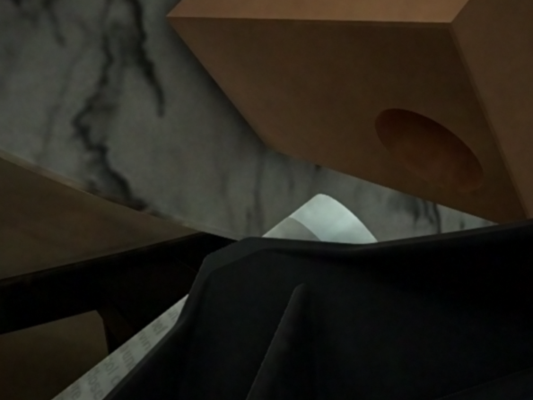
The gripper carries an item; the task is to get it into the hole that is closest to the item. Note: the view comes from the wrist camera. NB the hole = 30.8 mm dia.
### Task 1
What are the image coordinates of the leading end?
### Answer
[354, 243]
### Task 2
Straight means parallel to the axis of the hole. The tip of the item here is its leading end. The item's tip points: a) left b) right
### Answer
b
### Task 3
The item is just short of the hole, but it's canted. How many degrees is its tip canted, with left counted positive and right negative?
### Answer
-13°
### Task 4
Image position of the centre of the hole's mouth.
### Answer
[426, 151]
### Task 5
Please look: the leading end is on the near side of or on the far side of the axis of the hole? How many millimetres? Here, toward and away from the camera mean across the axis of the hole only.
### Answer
Near side, 7.2 mm
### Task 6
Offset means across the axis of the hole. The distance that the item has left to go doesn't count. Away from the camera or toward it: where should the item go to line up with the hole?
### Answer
Away from it
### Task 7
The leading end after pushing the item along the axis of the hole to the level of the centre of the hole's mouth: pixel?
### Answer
[432, 139]
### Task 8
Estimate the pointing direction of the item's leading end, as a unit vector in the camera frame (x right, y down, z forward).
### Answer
[0.79, -0.59, 0.20]
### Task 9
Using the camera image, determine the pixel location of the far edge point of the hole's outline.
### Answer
[411, 171]
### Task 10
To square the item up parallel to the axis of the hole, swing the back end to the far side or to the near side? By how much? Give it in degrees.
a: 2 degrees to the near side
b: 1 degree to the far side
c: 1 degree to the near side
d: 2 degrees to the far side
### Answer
d
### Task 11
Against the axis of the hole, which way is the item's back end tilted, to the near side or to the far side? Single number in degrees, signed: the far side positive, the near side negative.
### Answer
-2
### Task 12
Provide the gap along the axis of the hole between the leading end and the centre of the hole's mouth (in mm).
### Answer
32.2 mm
